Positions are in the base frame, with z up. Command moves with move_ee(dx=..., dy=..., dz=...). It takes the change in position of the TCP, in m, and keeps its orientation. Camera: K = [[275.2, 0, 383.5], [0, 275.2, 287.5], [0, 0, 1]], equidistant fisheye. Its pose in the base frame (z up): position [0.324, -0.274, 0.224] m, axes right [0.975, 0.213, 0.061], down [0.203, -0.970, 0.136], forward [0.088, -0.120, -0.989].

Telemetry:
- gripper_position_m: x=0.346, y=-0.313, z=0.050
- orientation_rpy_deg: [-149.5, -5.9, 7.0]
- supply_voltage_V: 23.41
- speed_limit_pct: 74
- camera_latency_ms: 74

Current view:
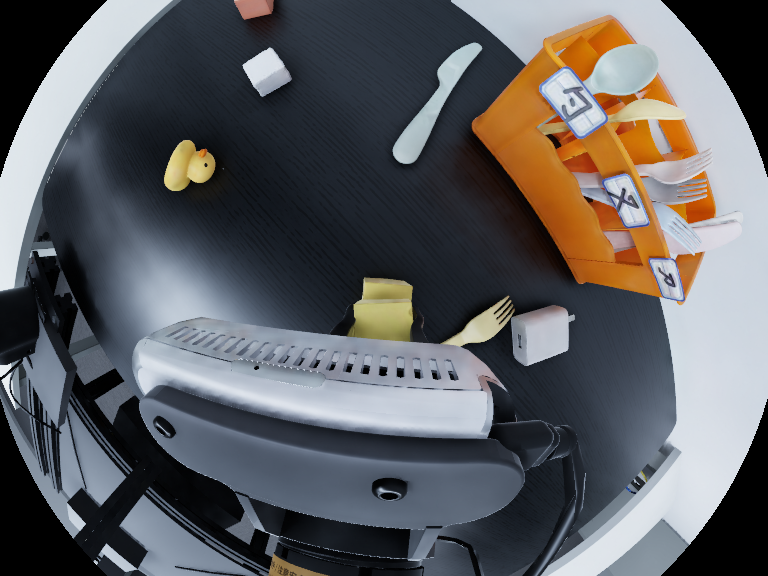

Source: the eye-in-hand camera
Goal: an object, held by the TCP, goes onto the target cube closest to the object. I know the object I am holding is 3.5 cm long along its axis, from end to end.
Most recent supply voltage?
23.41 V
